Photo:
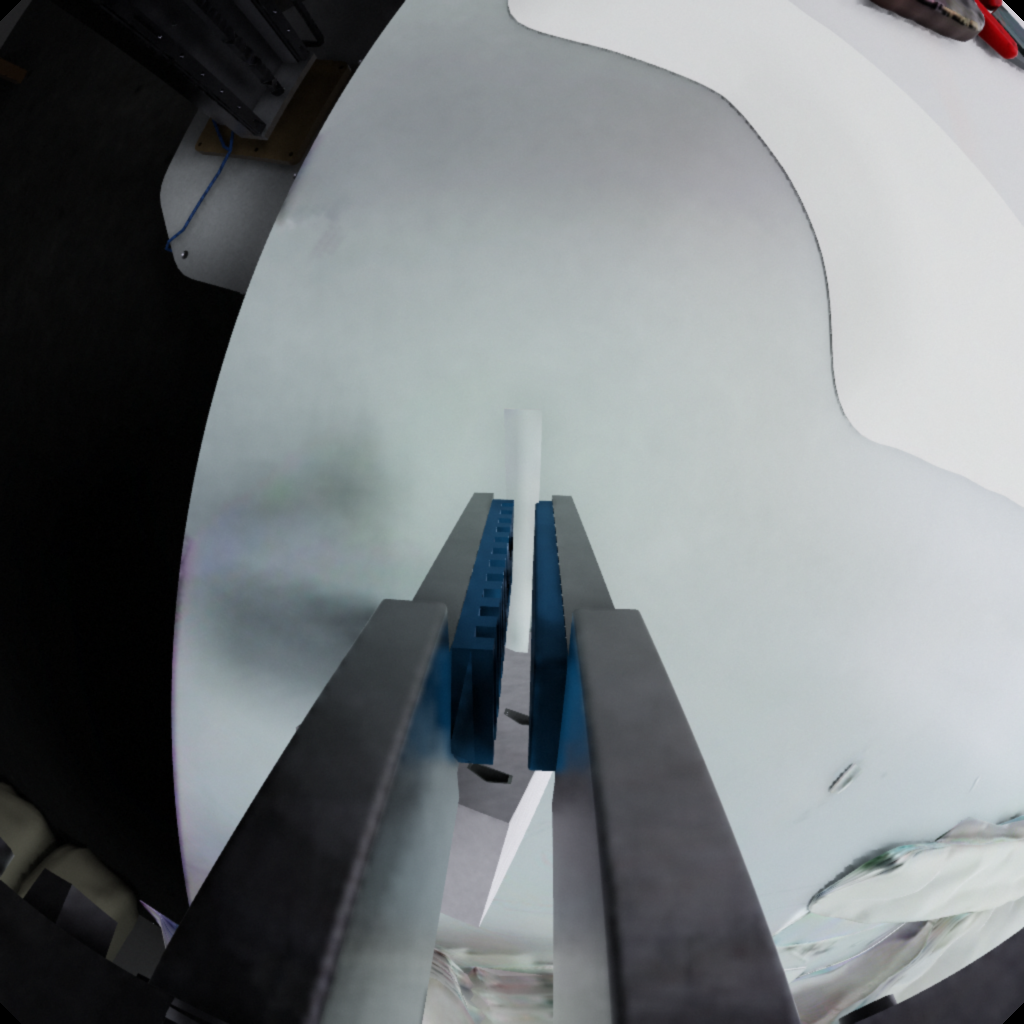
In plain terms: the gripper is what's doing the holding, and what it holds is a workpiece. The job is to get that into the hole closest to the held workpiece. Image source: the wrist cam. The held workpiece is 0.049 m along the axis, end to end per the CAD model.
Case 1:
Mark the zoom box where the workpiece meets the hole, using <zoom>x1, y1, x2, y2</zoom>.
<zoom>370, 500, 650, 780</zoom>
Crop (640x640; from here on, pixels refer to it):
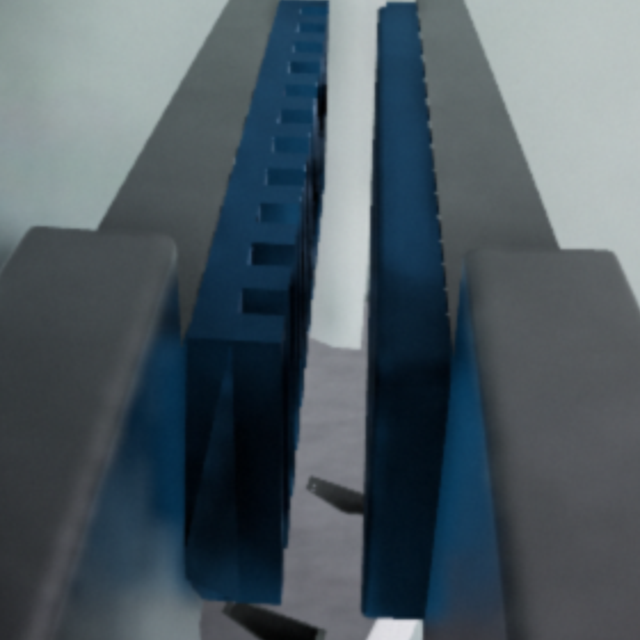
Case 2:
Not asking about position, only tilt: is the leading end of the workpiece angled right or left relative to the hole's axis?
Right
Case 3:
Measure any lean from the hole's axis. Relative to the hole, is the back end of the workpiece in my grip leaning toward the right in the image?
No
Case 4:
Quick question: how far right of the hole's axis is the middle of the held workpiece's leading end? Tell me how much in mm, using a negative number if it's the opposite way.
-4
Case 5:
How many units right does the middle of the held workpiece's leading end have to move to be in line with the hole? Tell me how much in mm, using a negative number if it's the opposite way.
4
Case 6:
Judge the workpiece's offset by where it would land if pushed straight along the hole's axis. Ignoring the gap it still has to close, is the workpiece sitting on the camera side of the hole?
No
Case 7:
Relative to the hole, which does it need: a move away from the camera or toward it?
toward
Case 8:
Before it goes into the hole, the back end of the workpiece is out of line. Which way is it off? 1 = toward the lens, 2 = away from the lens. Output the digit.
1
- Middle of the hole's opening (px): [347, 500]
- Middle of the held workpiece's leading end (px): [334, 342]
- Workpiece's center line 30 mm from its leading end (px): [341, 27]
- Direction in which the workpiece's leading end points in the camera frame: [-0.02, 0.94, 0.33]
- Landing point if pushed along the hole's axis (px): [305, 482]
